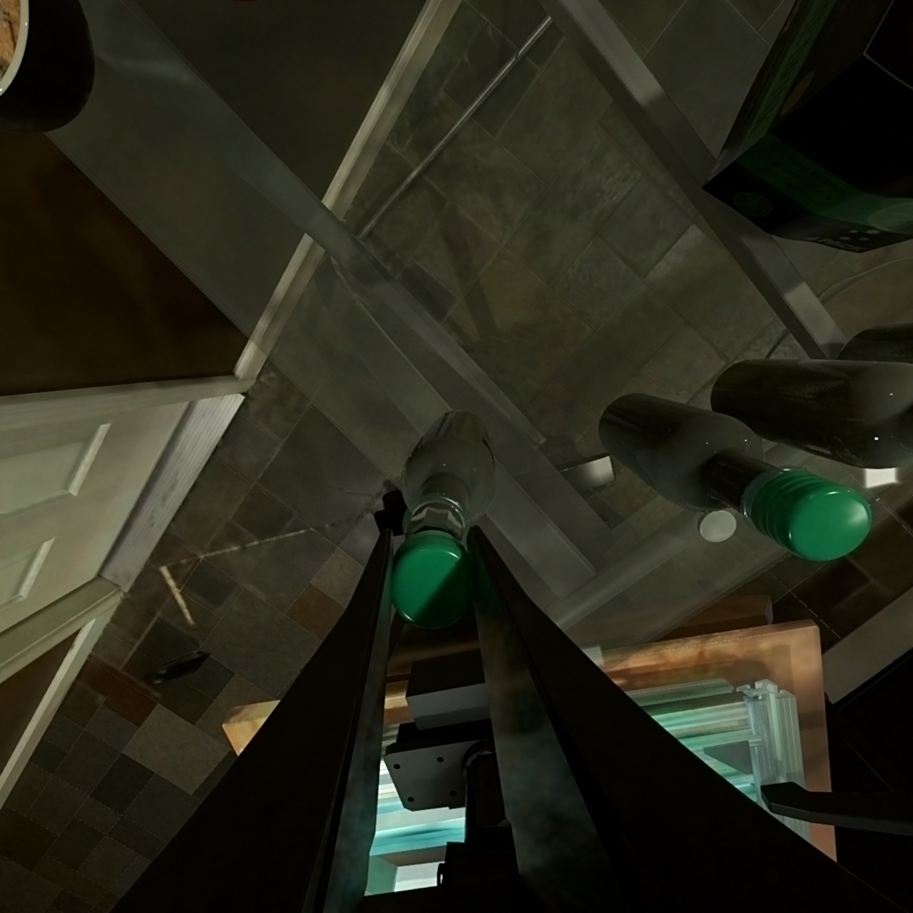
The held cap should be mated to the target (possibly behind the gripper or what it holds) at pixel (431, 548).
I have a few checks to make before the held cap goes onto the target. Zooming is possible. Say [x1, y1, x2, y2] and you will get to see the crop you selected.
[350, 490, 510, 650]
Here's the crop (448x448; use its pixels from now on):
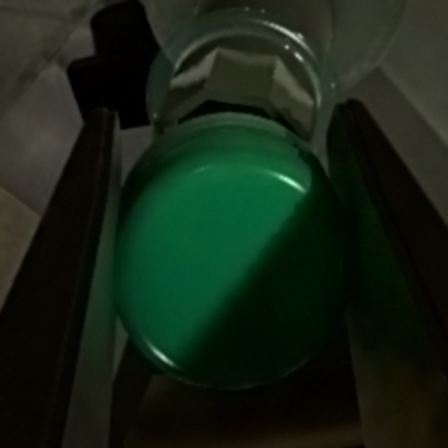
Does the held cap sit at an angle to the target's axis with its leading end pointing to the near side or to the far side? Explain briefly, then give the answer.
Leading end at (226, 222)
10 mm back along its center line: (231, 252)
If it were straight, that would be at (214, 273)
The difference has a component of 21.8 px to the near side
At about 8.17 px/mm, that's 21.8 / 8.17 = 2.7 mm
Its rear end leans asin(2.7 / 10) = 16° that way, so its leading end points to the far side
=> Far side
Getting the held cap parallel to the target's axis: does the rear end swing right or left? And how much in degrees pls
Left, 7°
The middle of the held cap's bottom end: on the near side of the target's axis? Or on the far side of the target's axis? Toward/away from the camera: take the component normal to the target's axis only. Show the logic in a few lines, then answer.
Leading end at (226, 222), target at (226, 163)
Gap along the axis ≈ 7.5 mm
Pushed straight on, it lands at (234, 189)
Its miss has a component of 23.6 px to the far side
Scale that way ≈ 7.33 px/mm
Offset = 23.6 / 7.33 = 3.2 mm
=> Far side
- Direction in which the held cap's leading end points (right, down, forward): [-0.11, -0.03, 0.99]
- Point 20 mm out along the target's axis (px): (202, 257)
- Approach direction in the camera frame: [0.07, -0.26, 0.96]
